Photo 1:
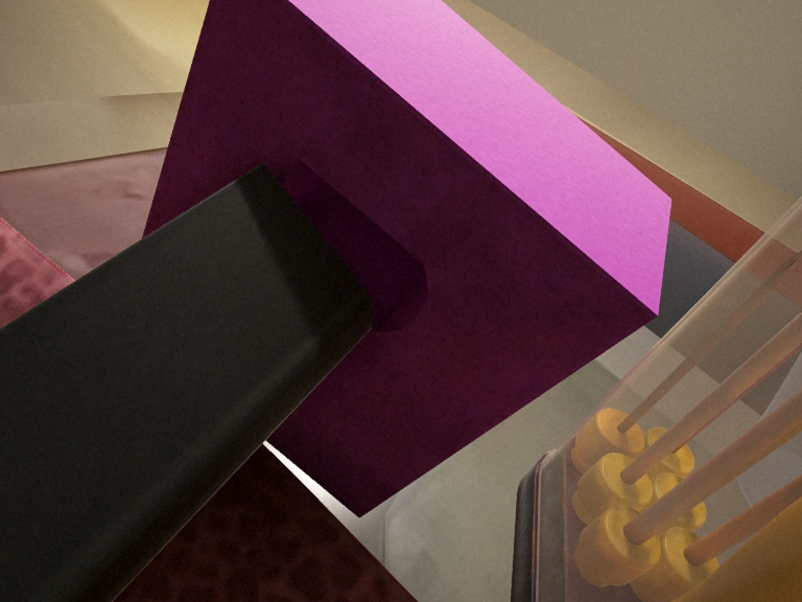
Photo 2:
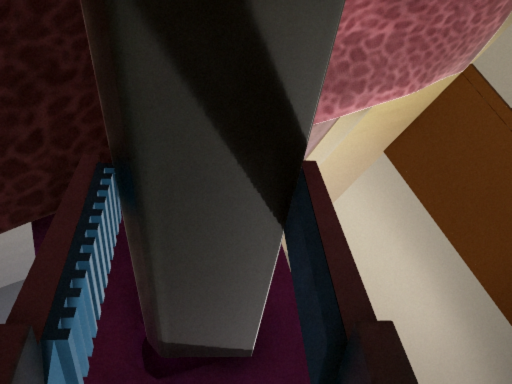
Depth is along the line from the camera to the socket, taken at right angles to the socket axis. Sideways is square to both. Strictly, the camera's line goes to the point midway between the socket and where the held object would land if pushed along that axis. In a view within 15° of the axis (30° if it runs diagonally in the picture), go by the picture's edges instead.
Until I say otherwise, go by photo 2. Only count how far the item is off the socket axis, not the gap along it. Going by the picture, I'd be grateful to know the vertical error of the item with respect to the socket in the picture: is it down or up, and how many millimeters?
Up, 2.5 mm
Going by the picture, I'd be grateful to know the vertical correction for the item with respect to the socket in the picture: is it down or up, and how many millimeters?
Down, 2.5 mm
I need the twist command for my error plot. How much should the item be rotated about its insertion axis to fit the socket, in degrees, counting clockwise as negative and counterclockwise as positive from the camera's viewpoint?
15.1°
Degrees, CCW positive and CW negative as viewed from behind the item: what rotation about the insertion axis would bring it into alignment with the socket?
15.1°
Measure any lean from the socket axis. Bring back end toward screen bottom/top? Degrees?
Toward screen bottom, 13.2°
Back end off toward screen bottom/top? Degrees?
Toward screen top, 13.2°
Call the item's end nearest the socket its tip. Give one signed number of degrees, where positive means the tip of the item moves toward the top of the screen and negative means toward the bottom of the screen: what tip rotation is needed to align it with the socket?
13.2
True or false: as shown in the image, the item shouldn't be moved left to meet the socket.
False
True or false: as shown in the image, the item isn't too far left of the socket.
True
